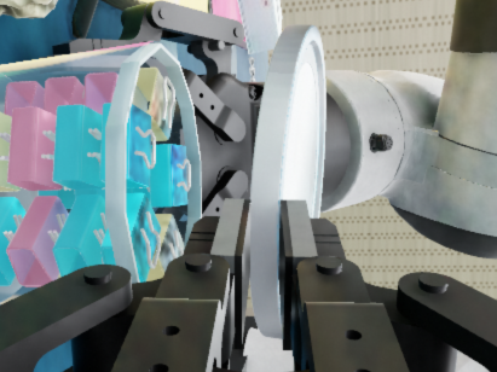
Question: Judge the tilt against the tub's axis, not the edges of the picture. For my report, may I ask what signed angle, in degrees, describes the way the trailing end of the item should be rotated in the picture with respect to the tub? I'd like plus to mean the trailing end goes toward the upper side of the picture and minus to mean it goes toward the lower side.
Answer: +6.1°
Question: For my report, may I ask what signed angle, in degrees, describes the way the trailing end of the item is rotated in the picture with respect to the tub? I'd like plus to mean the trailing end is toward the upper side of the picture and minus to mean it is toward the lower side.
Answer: -6.1°
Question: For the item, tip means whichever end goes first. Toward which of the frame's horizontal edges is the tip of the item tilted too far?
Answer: Toward the top edge
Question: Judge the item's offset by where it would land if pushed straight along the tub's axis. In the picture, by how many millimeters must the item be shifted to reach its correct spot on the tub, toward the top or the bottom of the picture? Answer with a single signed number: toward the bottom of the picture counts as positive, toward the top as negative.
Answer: -0.7 mm
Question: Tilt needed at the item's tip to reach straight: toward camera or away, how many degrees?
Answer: Toward, 3.9°
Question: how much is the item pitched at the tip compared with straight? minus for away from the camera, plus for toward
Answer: -3.9°
